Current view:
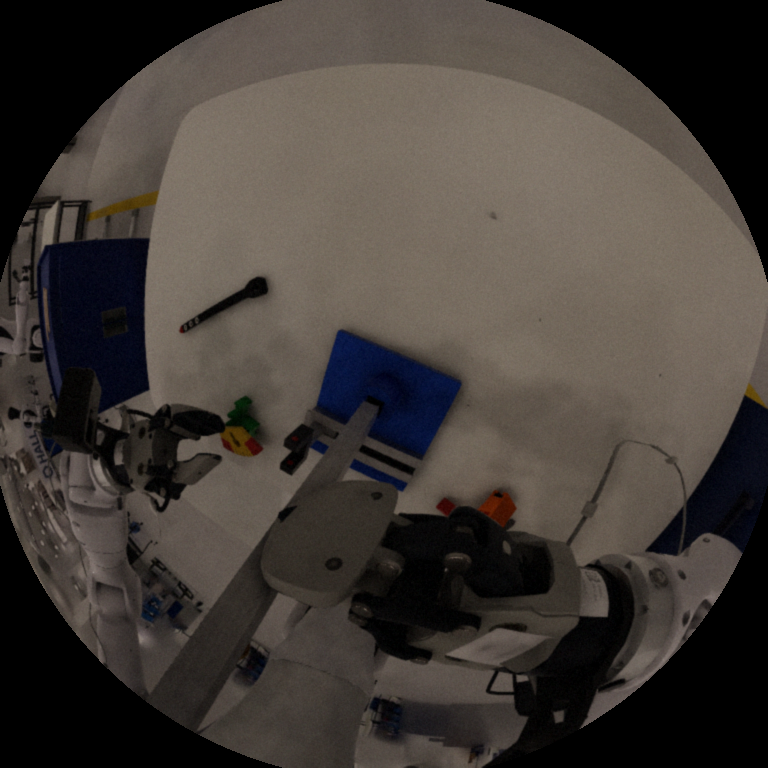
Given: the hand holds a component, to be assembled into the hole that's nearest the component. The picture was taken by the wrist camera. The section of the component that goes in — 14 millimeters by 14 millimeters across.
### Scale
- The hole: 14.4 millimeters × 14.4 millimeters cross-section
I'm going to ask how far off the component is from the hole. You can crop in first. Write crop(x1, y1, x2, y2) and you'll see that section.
crop(320, 370, 420, 470)
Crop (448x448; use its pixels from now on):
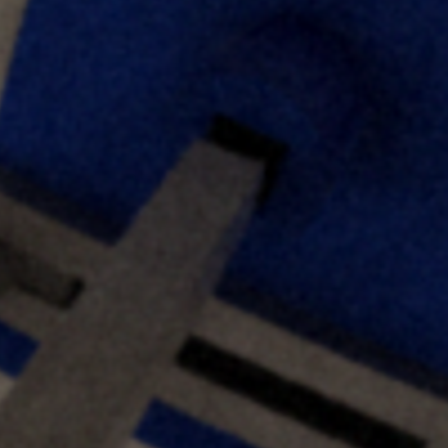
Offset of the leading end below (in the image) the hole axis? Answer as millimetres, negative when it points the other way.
-0.3
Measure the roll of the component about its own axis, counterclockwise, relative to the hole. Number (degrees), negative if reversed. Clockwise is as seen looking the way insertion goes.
5
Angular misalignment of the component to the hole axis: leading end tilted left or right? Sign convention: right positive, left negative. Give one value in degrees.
-2
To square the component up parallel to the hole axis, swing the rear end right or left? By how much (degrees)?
left, 2°
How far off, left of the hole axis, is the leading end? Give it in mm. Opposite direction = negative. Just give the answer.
0.4
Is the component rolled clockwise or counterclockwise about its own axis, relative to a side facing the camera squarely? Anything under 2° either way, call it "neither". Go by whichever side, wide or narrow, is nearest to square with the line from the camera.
counterclockwise
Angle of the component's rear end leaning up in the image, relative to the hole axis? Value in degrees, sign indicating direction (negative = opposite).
0
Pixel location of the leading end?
(221, 182)
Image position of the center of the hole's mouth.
(238, 163)
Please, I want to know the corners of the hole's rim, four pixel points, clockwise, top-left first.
(215, 114), (288, 147), (261, 212), (191, 179)
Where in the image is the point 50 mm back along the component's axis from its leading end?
(134, 319)
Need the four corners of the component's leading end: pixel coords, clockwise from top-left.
(194, 137), (266, 162), (248, 227), (177, 202)
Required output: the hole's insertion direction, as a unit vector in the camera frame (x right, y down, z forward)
[0.25, -0.32, 0.91]
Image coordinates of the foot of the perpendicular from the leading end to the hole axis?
(223, 184)
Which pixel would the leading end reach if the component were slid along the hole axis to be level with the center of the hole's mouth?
(236, 162)
